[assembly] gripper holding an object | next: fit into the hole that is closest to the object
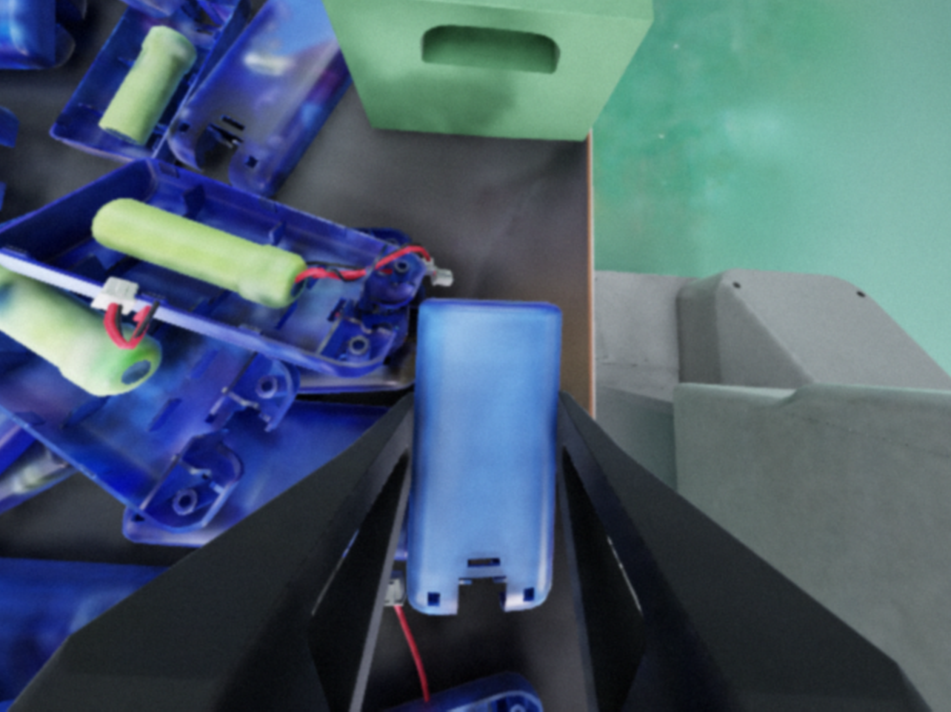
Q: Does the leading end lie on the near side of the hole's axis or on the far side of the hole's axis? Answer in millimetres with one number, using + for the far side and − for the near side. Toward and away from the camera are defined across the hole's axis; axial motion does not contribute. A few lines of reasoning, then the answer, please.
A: Leading end at [492, 301], hole at [491, 49]
Gap along the axis ≈ 77.5 mm
Pushed straight in, it lands at [498, 77]
Its miss has a component of 27.0 px to the far side
Scale that way ≈ 2.38 px/mm
Offset = 27.0 / 2.38 = 11.3 mm
Answer: 11.3
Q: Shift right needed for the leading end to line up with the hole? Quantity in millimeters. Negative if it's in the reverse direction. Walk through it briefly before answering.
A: Leading end at [492, 301], hole at [491, 49]
Gap along the axis ≈ 77.5 mm
Pushed straight in, it lands at [498, 77]
Its miss has a component of 8.3 px right
Scale that way ≈ 3.05 px/mm
Offset = 8.3 / 3.05 = 2.7 mm
Answer: -2.7
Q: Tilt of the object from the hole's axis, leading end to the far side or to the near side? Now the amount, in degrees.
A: 12° to the near side
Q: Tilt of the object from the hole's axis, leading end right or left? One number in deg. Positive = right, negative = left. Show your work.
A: Leading end at [492, 301]
50 mm back along its center line: [484, 473]
If it were straight, that would be at [486, 490]
The difference has a component of 2.0 px left
At about 3.62 px/mm, that's 2.0 / 3.62 = 0.6 mm
Its tail end leans asin(0.6 / 50) = 1° that way, so its leading end points right
Answer: 1
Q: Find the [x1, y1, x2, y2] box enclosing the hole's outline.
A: [420, 25, 559, 73]
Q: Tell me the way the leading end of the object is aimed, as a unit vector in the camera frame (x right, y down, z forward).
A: [0.04, -1.00, 0.02]
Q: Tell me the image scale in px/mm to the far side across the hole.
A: 2.6
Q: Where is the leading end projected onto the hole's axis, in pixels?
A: [482, 295]
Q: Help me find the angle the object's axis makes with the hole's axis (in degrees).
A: 12
